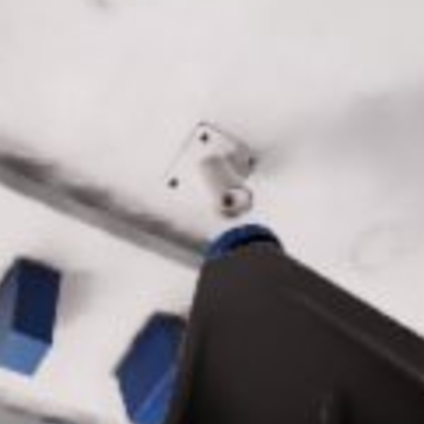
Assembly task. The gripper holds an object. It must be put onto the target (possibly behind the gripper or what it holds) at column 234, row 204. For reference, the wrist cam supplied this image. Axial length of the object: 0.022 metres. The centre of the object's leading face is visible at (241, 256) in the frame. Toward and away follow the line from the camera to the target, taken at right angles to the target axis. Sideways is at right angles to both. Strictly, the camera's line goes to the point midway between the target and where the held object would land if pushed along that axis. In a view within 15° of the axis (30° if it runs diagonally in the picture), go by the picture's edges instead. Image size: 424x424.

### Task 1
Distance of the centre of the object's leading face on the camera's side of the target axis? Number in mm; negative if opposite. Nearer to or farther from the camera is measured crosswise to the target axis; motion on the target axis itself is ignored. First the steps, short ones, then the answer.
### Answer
Leading end at (241, 256), target at (234, 204)
Gap along the axis ≈ 20.9 mm
Pushed straight on, it lands at (205, 199)
Its miss has a component of 20.2 px nearer to the camera
Scale that way ≈ 4.12 px/mm
Offset = 20.2 / 4.12 = 4.9 mm
Answer: 4.9
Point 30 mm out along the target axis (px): (294, 290)
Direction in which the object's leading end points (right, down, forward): [-0.36, -0.49, 0.79]
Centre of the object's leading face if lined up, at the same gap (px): (273, 260)
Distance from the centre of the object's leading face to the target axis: 6.5 mm
